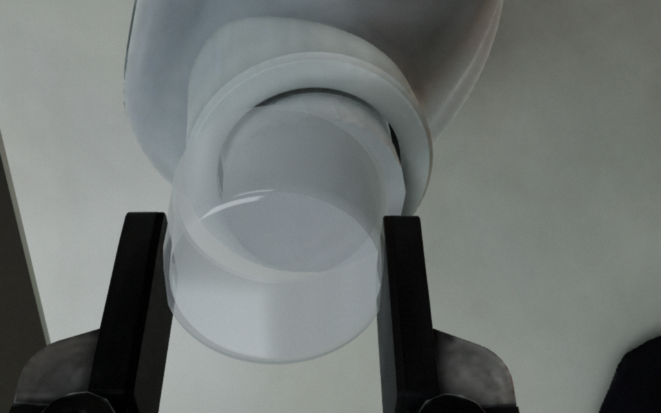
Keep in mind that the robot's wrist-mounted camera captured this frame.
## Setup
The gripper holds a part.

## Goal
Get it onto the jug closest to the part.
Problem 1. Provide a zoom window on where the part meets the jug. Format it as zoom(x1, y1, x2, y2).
zoom(60, 13, 460, 413)
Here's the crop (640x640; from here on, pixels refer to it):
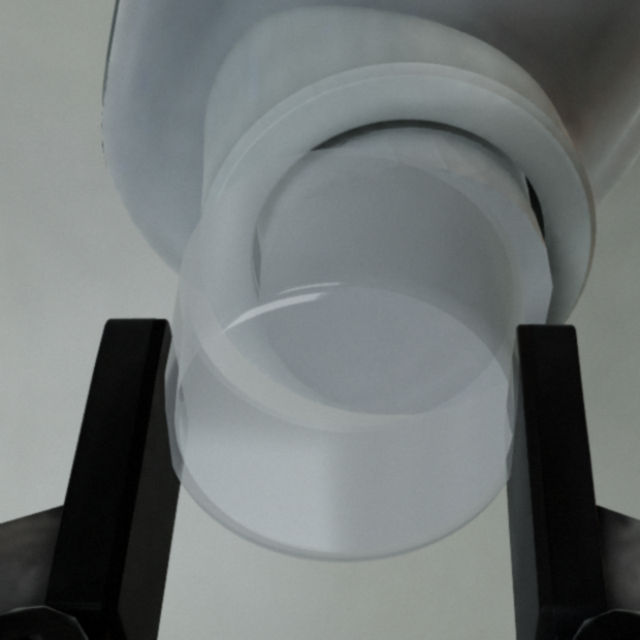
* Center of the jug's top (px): (407, 299)
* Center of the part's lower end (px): (351, 300)
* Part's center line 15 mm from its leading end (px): (346, 372)
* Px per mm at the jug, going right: 7.4
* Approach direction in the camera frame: [-0.09, -0.54, 0.84]
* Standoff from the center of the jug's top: 3.5 mm
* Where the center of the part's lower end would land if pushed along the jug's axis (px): (350, 285)
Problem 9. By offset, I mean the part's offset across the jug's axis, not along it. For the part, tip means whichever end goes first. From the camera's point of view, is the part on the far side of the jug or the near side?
The near side
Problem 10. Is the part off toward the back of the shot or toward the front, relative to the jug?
Toward the front
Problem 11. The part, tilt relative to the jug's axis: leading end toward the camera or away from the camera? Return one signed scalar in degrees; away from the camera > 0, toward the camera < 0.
-3
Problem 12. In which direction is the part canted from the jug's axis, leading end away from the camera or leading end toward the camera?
Toward
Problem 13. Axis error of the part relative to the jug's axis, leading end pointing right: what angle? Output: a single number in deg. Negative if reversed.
4
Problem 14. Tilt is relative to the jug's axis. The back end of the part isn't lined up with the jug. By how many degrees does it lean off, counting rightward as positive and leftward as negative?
-4°
